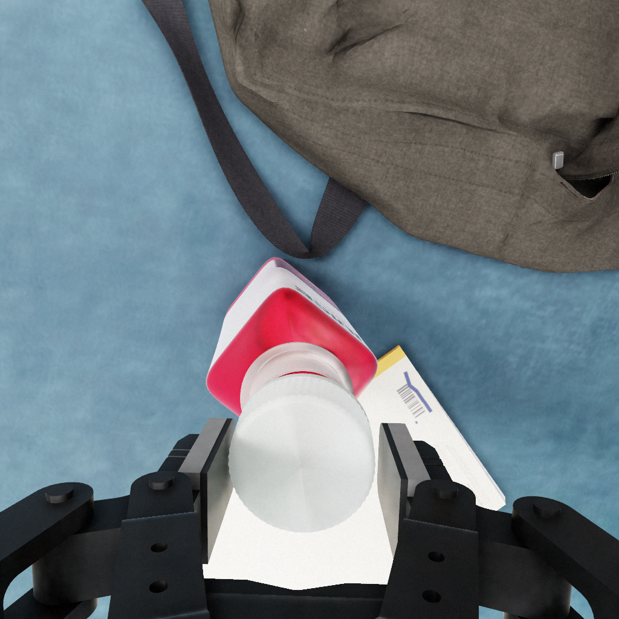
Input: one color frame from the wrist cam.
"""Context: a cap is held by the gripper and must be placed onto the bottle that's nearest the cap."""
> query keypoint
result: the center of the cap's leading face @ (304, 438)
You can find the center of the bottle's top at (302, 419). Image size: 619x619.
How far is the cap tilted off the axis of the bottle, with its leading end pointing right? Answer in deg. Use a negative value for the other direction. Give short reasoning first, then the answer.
Leading end at (304, 438)
10 mm back along its center line: (303, 453)
If it were straight, that would be at (307, 453)
The difference has a component of 4.2 px left
At about 3.53 px/mm, that's 4.2 / 3.53 = 1.2 mm
Its back end leans asin(1.2 / 10) = 7° that way, so its leading end points right
Answer: 7

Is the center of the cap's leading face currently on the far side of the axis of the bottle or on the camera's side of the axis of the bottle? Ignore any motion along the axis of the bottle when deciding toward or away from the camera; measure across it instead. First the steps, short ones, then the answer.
Leading end at (304, 438), bottle at (302, 419)
Gap along the axis ≈ 9.7 mm
Pushed straight on, it lands at (301, 425)
Its miss has a component of 4.9 px away from the camera
Scale that way ≈ 2.92 px/mm
Offset = 4.9 / 2.92 = 1.7 mm
Answer: Far side
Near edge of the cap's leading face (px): (290, 373)
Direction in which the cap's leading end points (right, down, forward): [0.02, -0.19, 0.98]
